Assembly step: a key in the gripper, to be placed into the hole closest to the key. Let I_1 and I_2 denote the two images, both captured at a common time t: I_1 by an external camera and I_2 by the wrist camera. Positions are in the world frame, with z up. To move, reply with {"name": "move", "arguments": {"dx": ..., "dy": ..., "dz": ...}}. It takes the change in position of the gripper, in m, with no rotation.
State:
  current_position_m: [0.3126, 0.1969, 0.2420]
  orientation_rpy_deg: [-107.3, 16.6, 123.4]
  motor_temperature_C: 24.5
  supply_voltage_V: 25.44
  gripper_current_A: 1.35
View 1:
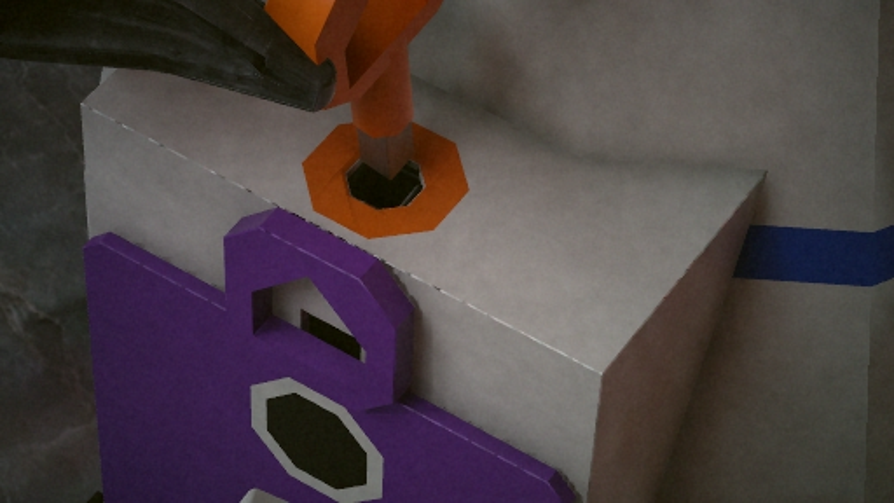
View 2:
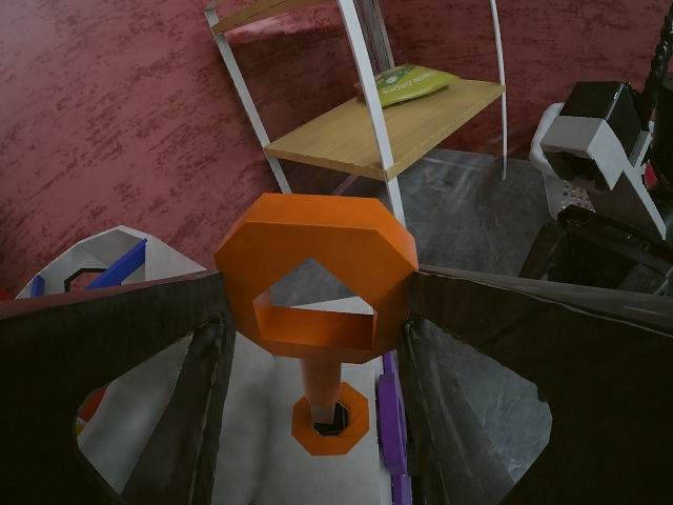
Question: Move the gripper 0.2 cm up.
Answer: {"name": "move", "arguments": {"dx": 0.0000, "dy": 0.0000, "dz": 0.0020}}
